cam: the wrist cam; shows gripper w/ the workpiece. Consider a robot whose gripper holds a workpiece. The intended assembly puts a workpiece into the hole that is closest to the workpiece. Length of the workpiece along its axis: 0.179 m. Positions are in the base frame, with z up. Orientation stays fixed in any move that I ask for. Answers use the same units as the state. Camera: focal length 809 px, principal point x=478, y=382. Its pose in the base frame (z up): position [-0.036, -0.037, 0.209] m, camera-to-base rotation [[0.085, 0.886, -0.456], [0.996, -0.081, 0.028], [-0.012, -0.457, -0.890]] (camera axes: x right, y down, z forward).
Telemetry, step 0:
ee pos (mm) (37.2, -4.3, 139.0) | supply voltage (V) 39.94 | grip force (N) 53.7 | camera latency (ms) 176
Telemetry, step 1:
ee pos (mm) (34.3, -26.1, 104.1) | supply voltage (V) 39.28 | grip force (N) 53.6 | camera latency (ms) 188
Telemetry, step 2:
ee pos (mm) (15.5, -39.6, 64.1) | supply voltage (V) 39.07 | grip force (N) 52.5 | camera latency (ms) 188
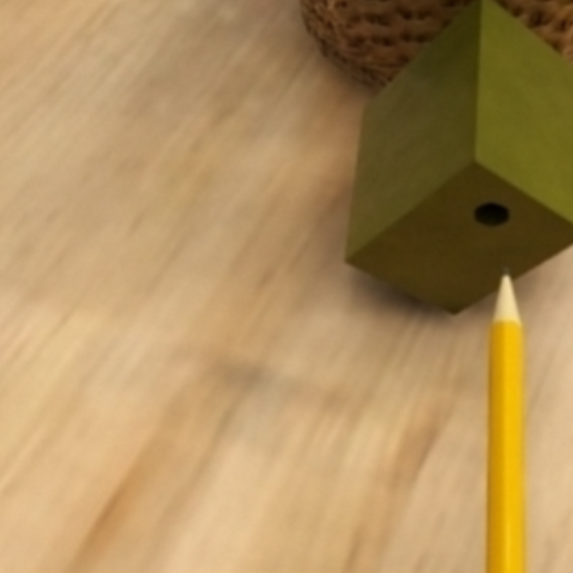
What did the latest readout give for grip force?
52.5 N
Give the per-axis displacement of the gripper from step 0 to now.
(-21.7, -35.3, -74.9)
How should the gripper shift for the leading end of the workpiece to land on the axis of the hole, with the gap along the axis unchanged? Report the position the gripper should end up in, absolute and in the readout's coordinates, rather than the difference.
(15.1, -43.4, 57.6)
